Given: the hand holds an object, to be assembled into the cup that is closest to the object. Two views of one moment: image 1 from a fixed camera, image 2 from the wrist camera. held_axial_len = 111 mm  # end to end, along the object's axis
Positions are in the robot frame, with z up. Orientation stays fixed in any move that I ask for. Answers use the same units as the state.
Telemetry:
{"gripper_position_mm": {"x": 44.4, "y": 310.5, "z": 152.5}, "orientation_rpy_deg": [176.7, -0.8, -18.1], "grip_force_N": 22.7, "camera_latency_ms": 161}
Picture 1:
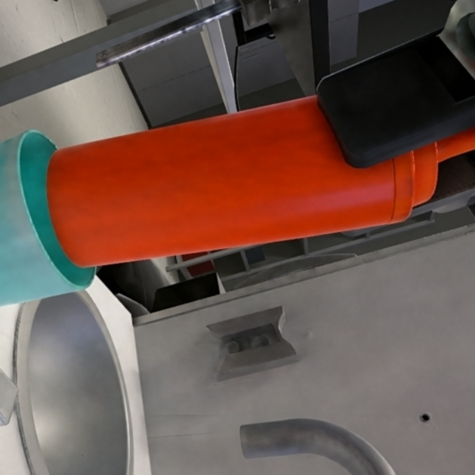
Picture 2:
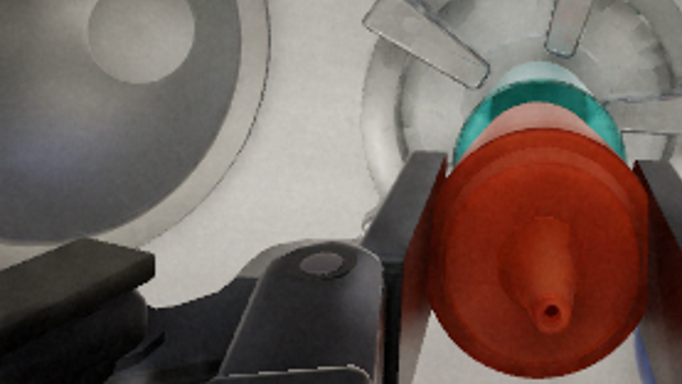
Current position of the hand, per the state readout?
{"x": 44.4, "y": 310.5, "z": 152.5}
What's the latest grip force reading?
22.7 N
